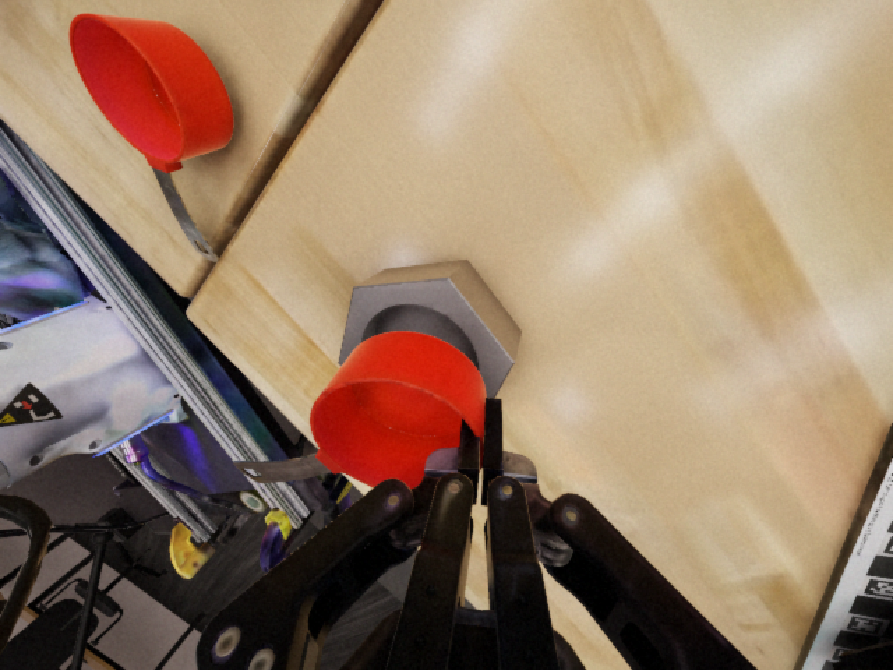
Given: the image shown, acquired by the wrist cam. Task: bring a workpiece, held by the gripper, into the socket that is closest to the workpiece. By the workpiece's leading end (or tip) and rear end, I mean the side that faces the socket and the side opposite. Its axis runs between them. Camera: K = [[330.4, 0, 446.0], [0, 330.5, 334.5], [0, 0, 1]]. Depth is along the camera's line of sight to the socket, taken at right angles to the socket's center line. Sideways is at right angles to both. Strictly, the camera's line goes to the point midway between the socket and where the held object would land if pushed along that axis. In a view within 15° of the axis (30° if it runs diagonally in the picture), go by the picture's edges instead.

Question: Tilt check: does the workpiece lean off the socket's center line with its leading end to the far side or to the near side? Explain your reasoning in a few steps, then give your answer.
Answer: Leading end at (415, 387)
30 mm back along its center line: (398, 436)
If it were straight, that would be at (388, 428)
The difference has a component of 2.2 px to the far side
At about 1.62 px/mm, that's 2.2 / 1.62 = 1.4 mm
Its rear end leans asin(1.4 / 30) = 3° that way, so its leading end points to the near side
=> Near side

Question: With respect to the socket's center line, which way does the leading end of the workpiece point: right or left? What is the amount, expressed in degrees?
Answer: 11° left

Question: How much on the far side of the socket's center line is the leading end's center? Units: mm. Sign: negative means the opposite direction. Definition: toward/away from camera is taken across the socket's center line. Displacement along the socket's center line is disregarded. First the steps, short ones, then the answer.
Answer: Leading end at (415, 387), socket at (417, 363)
Gap along the axis ≈ 26.6 mm
Pushed straight in, it lands at (432, 361)
Its miss has a component of 10.6 px to the near side
Scale that way ≈ 1.4 px/mm
Offset = 10.6 / 1.4 = 7.6 mm
=> -7.6
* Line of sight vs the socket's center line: 38°
